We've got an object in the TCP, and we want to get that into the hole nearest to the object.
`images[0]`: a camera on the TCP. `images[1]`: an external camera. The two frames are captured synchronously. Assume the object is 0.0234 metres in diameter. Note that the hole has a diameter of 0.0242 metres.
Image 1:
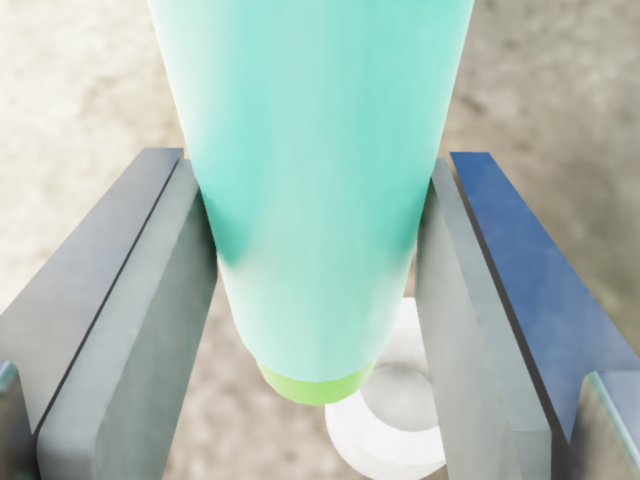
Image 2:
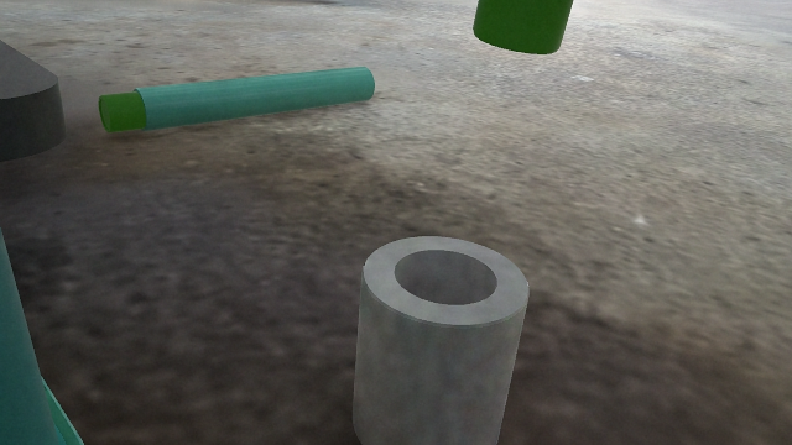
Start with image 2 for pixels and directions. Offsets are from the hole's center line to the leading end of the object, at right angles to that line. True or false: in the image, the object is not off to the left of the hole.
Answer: True

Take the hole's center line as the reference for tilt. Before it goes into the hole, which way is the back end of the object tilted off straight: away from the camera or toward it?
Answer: The back end is tilted 3° toward the camera.

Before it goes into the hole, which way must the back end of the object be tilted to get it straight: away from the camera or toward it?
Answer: The back end must be tilted 3° away from the camera.

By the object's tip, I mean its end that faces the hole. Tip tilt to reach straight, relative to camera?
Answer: 3° toward the camera.

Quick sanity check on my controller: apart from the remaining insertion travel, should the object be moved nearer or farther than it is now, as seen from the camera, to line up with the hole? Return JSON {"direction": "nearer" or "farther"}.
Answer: {"direction": "nearer"}

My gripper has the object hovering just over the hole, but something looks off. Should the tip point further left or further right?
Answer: Further right.
